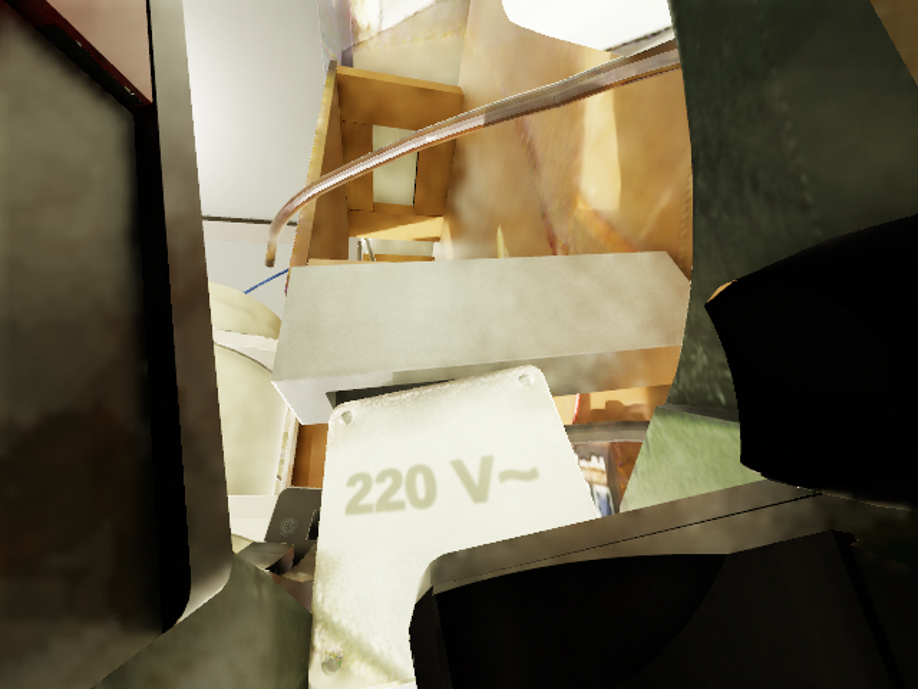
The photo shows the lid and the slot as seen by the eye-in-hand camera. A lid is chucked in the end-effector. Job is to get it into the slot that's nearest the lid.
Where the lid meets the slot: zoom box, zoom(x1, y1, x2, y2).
zoom(160, 170, 600, 610)
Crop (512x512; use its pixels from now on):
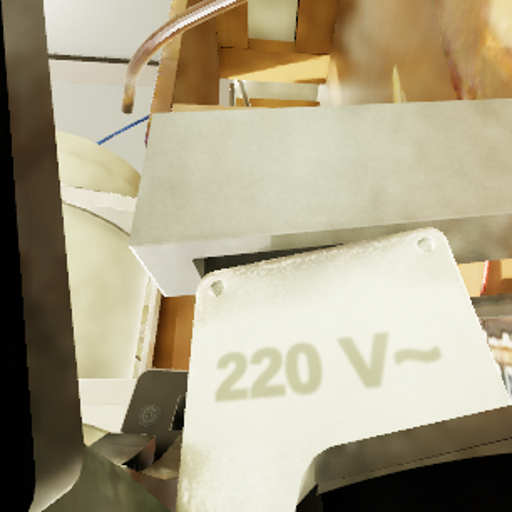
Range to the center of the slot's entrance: 13.7 cm

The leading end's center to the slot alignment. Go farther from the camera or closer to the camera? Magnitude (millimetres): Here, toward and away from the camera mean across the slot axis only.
Farther, 1.6 mm
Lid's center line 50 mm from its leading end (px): (346, 424)

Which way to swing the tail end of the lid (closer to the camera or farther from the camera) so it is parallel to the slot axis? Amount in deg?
Farther, 4.7°
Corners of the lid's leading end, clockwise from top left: (202, 272), (435, 223), (433, 249), (219, 293)
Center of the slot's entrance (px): (324, 258)
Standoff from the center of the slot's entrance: 1.4 mm

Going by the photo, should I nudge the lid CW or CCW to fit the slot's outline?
Nudge it 11.3° CW.
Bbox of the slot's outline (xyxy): [191, 233, 445, 283]
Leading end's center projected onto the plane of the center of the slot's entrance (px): (322, 256)
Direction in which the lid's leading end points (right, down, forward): [-0.16, -0.75, 0.64]
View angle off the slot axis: 62.1°
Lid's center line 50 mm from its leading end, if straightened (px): (346, 427)
